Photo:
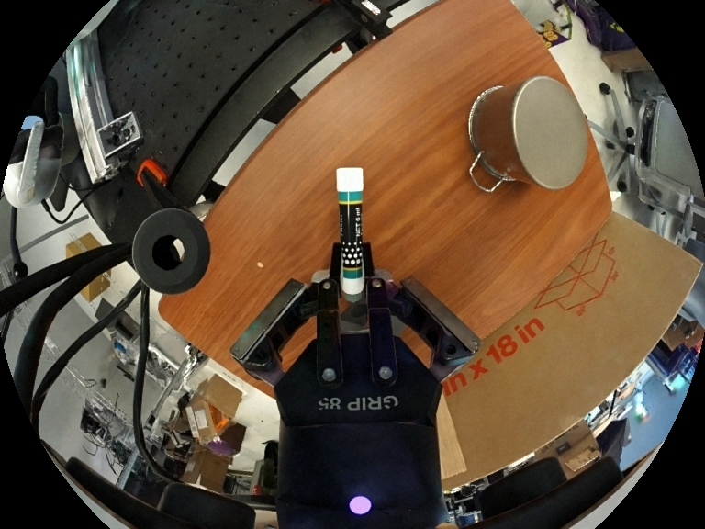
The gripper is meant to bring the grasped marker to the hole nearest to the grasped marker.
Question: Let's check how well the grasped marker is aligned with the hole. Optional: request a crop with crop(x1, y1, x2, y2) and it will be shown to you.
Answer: crop(260, 240, 410, 390)
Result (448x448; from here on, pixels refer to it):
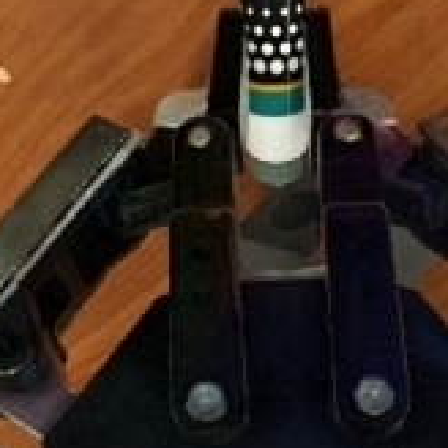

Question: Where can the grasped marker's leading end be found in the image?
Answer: [277, 186]

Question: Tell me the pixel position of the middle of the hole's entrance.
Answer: [298, 209]

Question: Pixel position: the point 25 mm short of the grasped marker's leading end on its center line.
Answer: [275, 101]

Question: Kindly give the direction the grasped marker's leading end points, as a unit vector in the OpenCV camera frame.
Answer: [0.03, 0.94, 0.35]

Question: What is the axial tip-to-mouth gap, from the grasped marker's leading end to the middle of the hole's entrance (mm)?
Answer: 18

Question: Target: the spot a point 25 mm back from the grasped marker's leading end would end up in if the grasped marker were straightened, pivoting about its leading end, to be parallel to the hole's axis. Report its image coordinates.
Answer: [242, 111]

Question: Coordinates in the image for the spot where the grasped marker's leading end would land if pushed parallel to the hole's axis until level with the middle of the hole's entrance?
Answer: [300, 234]

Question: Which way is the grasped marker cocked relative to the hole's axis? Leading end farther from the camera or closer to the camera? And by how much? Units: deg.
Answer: 1° closer

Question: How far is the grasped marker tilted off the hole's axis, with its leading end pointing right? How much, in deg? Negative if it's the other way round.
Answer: -21

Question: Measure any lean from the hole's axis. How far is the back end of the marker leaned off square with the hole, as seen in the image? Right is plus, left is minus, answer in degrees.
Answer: 21°

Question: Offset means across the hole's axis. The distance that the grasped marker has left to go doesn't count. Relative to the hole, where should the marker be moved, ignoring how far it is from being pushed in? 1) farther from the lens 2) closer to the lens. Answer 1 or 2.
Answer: 1

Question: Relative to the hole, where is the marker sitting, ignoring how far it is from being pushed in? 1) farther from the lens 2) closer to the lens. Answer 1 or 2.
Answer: 2
